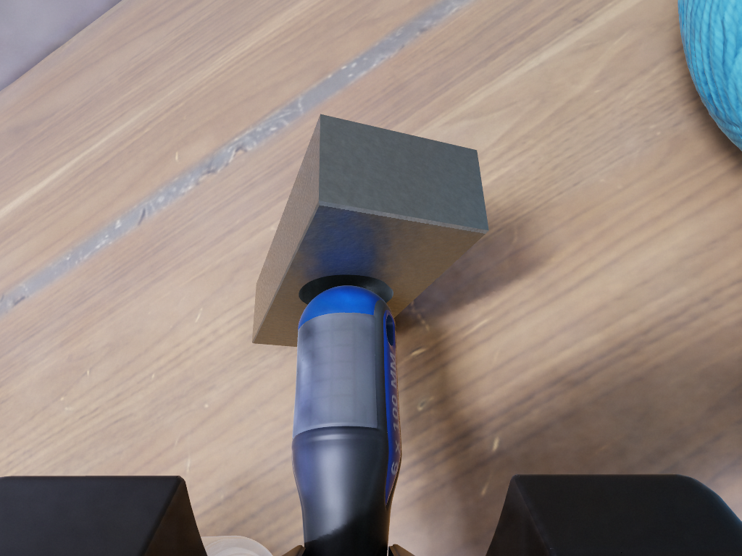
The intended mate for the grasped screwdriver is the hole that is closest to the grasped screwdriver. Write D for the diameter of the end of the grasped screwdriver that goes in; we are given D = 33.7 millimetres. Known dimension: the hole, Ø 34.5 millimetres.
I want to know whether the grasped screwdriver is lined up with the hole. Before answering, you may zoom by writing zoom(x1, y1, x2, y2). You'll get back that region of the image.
zoom(70, 126, 500, 556)
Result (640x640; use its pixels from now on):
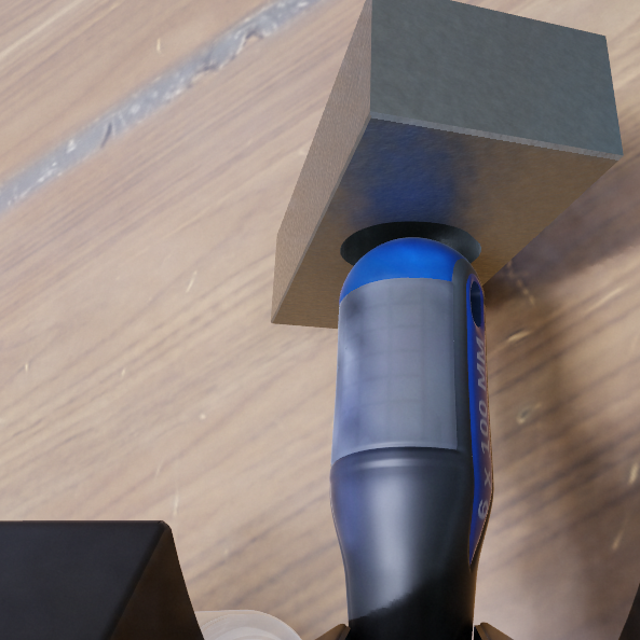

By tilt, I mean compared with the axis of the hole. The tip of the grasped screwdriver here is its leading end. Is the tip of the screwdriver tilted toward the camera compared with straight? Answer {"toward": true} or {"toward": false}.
{"toward": false}

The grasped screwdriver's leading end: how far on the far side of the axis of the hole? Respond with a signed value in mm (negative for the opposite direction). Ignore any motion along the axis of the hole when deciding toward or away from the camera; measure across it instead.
-3

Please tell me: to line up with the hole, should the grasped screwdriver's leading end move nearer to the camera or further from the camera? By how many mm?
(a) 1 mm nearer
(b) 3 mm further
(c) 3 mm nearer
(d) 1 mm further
b
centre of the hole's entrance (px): (410, 251)
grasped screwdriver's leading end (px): (412, 249)
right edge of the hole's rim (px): (481, 251)
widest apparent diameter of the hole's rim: 141 px
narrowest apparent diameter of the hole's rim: 56 px
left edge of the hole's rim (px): (339, 252)
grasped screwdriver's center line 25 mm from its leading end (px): (412, 345)
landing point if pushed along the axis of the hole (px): (412, 247)
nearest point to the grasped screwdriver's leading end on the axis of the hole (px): (410, 254)
